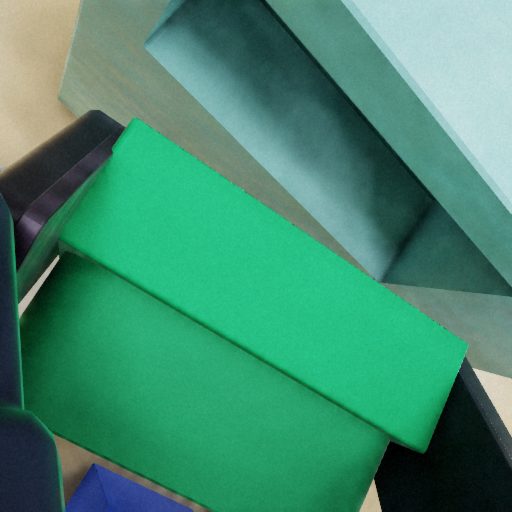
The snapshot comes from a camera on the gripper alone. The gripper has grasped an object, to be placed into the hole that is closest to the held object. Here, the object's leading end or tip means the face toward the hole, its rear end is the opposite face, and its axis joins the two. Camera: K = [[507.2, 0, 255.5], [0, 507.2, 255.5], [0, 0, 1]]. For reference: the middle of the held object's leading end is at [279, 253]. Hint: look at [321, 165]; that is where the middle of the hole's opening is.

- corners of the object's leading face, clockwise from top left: [133, 114], [472, 346], [367, 336], [114, 173]
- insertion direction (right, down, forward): [0.58, -0.77, 0.25]
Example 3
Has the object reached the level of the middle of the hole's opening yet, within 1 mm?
no
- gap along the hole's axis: 13 mm
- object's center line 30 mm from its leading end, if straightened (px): [173, 396]
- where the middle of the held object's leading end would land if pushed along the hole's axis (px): [321, 196]
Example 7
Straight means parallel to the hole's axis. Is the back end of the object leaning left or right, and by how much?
Right, 8°
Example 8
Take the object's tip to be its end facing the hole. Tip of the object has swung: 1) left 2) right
1
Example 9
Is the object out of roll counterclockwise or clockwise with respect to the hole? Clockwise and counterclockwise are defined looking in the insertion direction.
counterclockwise
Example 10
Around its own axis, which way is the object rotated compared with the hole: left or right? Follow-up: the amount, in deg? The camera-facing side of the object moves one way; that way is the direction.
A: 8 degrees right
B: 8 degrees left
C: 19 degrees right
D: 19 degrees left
B
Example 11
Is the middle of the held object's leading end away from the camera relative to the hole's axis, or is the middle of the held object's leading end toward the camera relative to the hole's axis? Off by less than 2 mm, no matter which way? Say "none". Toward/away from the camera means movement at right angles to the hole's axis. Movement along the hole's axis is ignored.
away
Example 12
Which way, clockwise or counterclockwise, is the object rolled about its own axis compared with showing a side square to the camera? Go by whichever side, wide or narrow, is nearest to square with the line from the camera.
clockwise
